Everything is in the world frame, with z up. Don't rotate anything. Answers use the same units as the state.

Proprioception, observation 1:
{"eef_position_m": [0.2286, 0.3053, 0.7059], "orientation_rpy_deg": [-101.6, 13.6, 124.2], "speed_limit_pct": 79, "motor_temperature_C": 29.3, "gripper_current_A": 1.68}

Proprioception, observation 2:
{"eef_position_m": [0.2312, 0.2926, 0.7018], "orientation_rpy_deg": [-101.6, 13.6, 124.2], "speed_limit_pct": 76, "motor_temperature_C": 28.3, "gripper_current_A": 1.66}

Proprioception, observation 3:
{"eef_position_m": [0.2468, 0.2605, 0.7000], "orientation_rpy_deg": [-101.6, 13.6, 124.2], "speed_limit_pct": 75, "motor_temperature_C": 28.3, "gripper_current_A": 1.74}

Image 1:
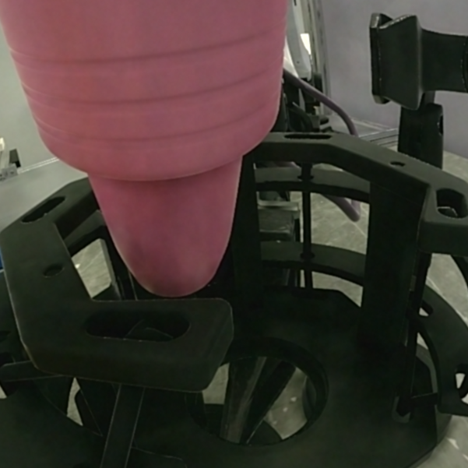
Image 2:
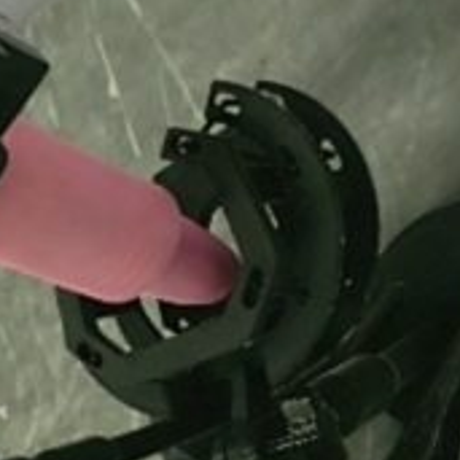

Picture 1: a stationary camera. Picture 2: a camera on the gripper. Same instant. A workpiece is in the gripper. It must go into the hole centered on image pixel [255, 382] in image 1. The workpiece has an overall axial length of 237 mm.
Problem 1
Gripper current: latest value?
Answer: 1.74 A
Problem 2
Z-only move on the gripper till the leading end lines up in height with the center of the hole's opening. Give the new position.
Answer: [0.2468, 0.2605, 0.6721]
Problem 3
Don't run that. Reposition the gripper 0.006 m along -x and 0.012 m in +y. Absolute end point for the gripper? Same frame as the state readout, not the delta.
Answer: [0.2408, 0.2725, 0.7000]
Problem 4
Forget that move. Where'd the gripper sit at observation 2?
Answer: [0.2312, 0.2926, 0.7018]
